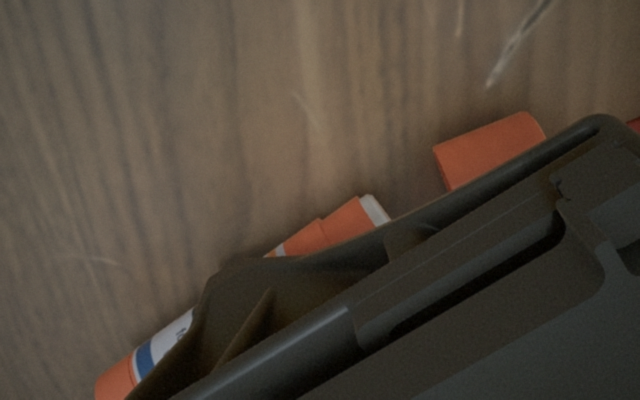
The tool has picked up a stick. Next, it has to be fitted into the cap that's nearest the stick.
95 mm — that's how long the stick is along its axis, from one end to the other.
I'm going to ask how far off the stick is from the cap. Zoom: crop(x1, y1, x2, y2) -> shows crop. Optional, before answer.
crop(350, 110, 530, 290)
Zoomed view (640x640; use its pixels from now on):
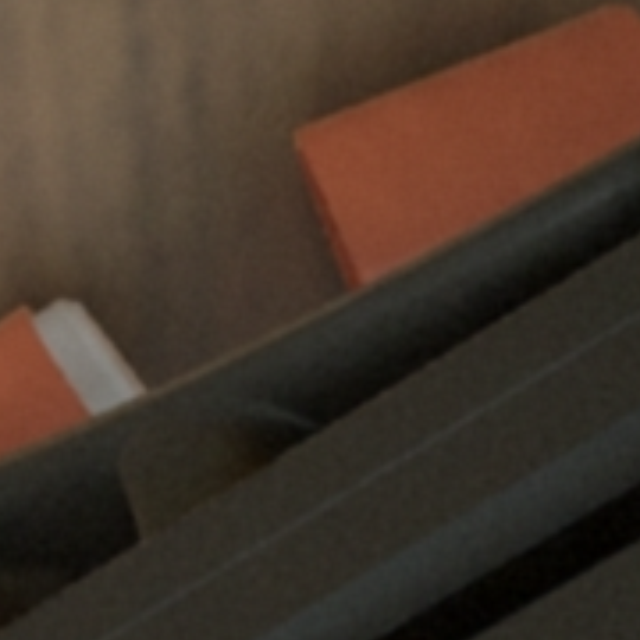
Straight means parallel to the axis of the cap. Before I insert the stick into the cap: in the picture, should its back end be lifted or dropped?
Lifted
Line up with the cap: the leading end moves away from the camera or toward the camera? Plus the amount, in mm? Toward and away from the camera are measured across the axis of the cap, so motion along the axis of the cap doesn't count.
Unclear from this view: probably between 22 mm toward and 3 mm away. A closer look or another angle would help.
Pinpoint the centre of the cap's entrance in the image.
(356, 290)
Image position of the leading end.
(147, 400)
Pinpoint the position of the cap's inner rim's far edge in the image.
(350, 294)
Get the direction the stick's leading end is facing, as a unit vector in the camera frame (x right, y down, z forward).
[0.81, -0.58, -0.11]
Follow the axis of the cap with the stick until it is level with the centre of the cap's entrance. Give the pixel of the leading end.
(365, 315)
